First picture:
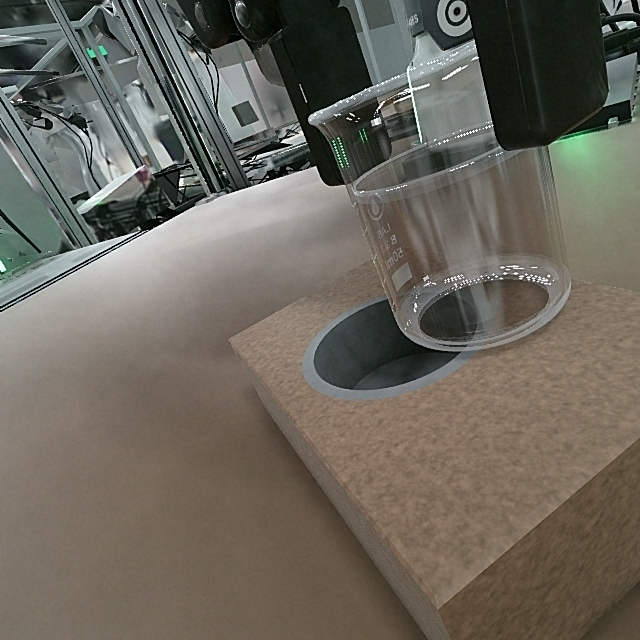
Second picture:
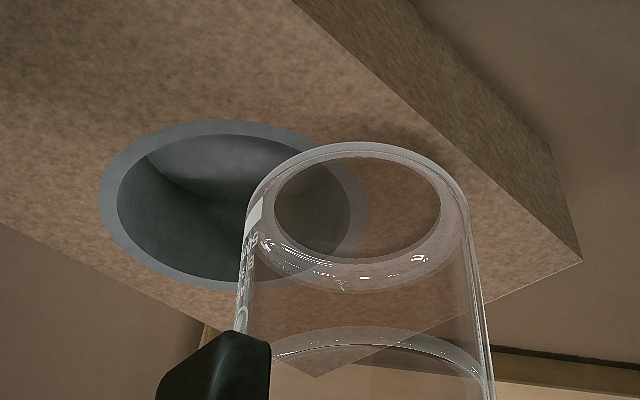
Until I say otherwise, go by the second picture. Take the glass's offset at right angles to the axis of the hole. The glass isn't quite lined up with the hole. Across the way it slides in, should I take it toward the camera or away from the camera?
away
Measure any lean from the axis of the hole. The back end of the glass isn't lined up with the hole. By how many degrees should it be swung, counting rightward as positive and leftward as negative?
+2°
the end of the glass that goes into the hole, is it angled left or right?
right
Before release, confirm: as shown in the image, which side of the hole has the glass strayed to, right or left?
Right
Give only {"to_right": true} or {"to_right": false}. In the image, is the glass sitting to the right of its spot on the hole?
{"to_right": true}
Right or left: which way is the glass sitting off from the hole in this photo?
right
